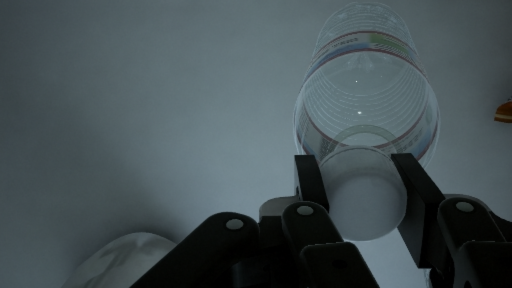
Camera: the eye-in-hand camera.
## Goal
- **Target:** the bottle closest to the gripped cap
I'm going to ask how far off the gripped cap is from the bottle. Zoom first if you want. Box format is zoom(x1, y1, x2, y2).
zoom(260, 50, 430, 220)
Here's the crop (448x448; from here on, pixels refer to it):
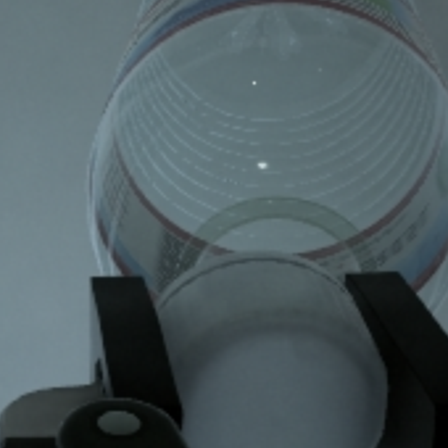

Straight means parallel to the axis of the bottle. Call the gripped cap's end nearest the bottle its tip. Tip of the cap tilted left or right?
Left

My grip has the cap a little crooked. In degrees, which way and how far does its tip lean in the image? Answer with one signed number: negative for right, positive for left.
10°

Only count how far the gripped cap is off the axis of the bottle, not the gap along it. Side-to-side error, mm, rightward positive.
-3 mm

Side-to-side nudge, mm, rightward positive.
3 mm

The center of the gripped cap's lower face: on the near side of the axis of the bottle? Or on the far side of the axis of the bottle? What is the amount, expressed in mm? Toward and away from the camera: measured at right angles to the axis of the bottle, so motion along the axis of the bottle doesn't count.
Near side, 5 mm

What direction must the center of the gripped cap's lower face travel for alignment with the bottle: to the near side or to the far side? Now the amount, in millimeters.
Far side, 5 mm
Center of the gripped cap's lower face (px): (249, 350)
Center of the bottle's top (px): (276, 294)
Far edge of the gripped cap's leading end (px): (250, 445)
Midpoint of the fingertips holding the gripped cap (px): (237, 338)
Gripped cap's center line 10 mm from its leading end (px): (263, 391)
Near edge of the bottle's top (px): (276, 199)
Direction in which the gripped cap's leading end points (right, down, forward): [0.01, -0.42, 0.91]
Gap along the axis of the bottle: 25 mm
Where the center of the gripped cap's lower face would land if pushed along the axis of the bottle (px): (251, 264)
